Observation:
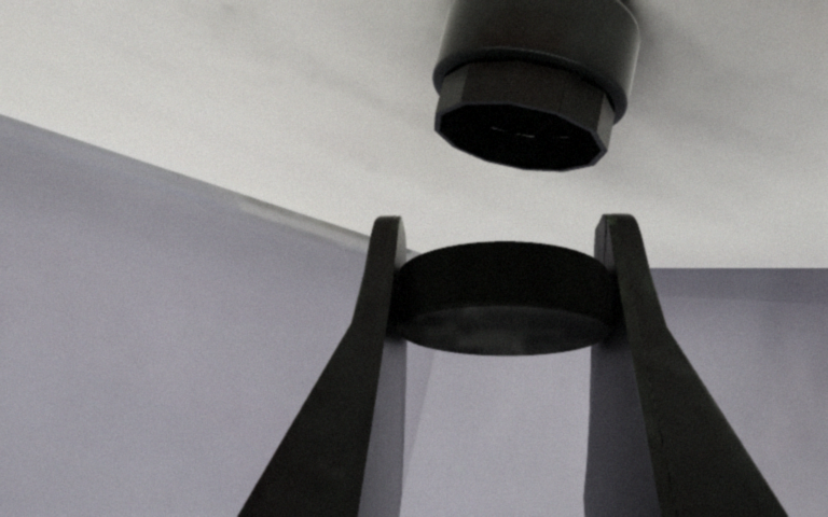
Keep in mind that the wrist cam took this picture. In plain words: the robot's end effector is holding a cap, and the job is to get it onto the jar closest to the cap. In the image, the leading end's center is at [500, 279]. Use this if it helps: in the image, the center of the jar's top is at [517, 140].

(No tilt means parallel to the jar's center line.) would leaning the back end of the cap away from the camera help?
yes
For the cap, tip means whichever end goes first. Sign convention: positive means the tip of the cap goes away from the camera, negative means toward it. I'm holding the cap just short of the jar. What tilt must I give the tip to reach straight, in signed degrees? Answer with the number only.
-11
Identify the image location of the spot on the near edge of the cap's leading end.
[505, 239]
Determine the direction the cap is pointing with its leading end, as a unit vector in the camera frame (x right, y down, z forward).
[0.04, -0.93, 0.35]
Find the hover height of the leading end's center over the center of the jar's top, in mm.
34
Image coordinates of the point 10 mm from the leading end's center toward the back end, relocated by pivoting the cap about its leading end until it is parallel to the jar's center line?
[491, 321]
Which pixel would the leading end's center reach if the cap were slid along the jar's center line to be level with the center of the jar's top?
[530, 142]
